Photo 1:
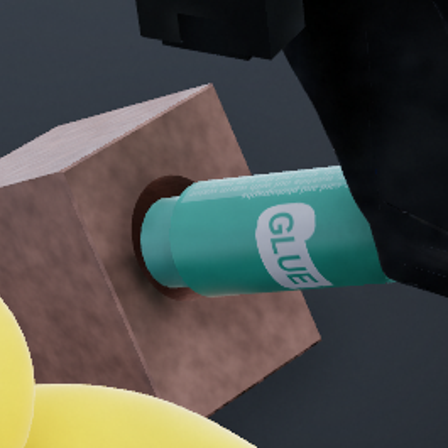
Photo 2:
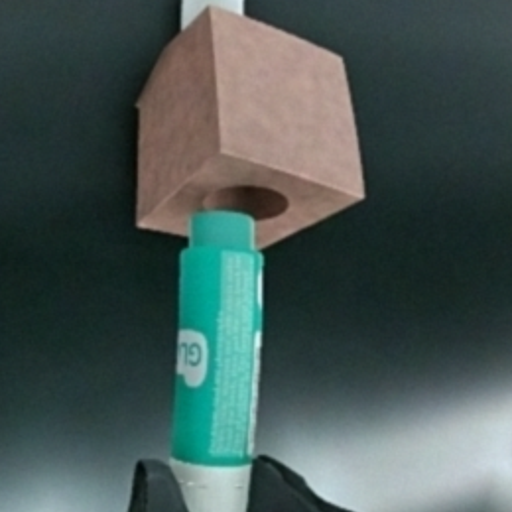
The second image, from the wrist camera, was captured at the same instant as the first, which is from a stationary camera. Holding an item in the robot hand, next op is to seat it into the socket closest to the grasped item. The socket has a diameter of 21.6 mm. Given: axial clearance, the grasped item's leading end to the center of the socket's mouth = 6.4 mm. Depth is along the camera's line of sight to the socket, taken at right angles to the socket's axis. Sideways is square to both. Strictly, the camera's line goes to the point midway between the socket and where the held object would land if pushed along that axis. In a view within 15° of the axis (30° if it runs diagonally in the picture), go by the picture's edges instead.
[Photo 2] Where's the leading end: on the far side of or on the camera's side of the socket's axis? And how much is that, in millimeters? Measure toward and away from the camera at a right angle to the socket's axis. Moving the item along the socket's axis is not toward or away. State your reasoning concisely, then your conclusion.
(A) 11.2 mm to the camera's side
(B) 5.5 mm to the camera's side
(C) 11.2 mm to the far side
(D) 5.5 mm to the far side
Photo 2: leading end at (221, 219), socket at (246, 204)
Photo 1: leading end at (171, 242), socket at (179, 238)
Let g be the gap along the axis, d the offset away from photo 2's camera, and s the offset to the right in photo 2
s ≈ -6.1 mm
In photo 2 it looks 3.6 mm out along the axis: 0.91 g + 0.41 d + 0.01 s = 3.6
In photo 1 it looks 0.4 mm across the axis (down is positive): 0.71 d - 0.7 s = 0.4
Solving: g = 6.5 mm, d = -5.5 mm
Final answer: B
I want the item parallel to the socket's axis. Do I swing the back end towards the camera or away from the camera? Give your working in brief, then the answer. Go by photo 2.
If it were straight, the item would be seen about 68° from end-on
It's seen about 75° from end-on
Its back end leans 75 - 68 = 7° away from the camera, so its leading end points towards the camera
Final answer: Towards
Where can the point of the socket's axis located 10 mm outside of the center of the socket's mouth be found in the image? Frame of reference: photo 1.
(219, 228)
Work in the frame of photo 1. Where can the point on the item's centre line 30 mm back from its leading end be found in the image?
(310, 229)
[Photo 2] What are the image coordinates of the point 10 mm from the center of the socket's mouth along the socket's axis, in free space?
(247, 242)
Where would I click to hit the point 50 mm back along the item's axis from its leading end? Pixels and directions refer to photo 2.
(213, 435)
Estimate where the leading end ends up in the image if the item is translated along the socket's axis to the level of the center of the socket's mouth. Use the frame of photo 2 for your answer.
(221, 195)
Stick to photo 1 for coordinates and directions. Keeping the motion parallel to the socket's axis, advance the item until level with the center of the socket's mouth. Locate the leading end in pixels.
(145, 248)
